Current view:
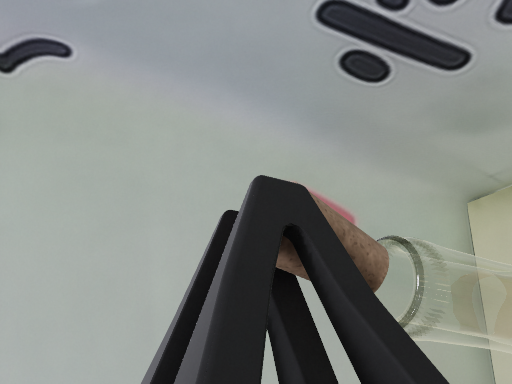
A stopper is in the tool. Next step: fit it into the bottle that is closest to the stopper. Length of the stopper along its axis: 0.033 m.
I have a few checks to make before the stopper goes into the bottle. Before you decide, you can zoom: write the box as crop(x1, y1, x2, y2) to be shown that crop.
crop(320, 190, 470, 340)
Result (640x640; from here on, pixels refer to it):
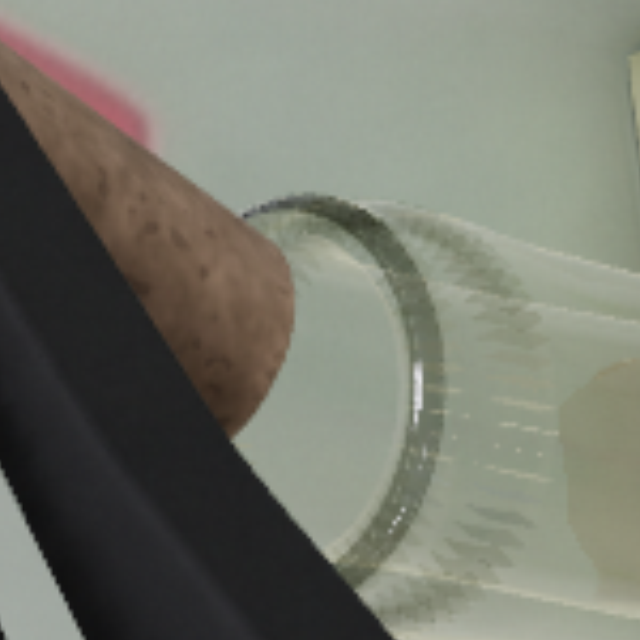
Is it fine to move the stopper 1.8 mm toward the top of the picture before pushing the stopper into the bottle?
No. That move goes the wrong way. Tilt the stopper's rear end 16 deg toward the bottom of the picture and 10 deg toward the viewer, pivoting on its leading end. Move the stopper 1.8 mm toward the bottom of the picture. Then slide it straight in.
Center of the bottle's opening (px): [268, 394]
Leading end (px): [214, 356]
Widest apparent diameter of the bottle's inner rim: 334 px
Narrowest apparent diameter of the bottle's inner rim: 232 px
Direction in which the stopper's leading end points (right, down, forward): [0.84, 0.48, 0.25]
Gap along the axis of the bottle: 5.1 mm
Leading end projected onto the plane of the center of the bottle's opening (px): [273, 368]
